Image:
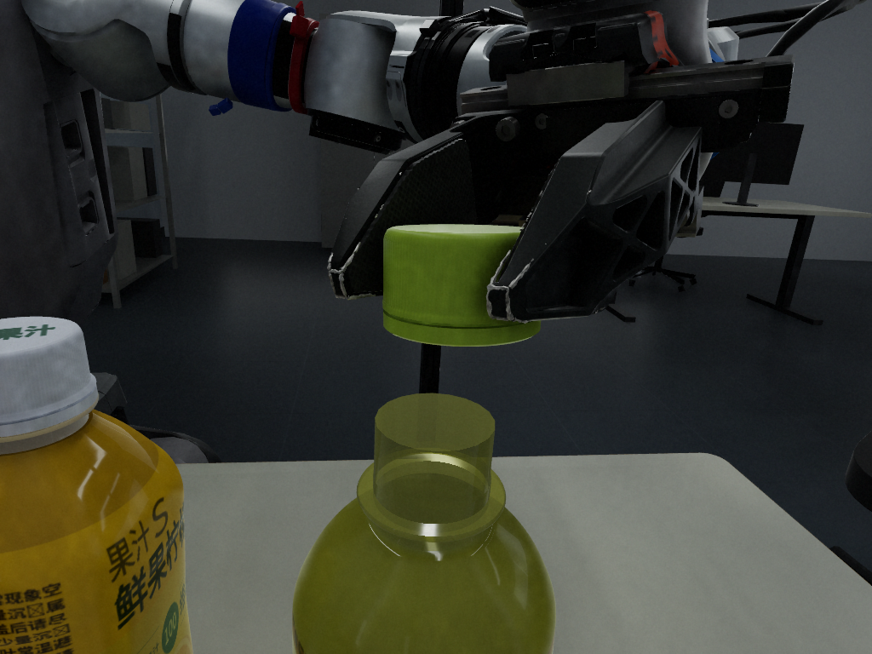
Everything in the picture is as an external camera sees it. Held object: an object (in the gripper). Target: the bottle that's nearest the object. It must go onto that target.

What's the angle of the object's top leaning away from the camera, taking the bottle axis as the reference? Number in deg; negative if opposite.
5

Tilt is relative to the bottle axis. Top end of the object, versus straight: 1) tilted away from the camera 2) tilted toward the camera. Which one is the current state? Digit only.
1

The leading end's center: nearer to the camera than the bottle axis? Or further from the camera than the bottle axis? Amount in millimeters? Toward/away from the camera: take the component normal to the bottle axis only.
Nearer, 0.4 mm

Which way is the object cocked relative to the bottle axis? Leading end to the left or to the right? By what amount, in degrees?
Right, 3°

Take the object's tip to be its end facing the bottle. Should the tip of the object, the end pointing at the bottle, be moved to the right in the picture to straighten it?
No

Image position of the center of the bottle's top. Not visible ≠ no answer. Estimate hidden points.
(435, 419)

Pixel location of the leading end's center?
(461, 326)

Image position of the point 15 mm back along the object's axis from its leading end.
(463, 246)

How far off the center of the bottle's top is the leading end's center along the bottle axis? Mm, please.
20.2 mm

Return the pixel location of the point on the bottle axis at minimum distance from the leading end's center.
(441, 324)

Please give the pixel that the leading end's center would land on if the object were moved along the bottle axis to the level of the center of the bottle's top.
(454, 421)

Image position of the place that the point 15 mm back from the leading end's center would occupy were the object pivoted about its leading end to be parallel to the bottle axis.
(467, 247)
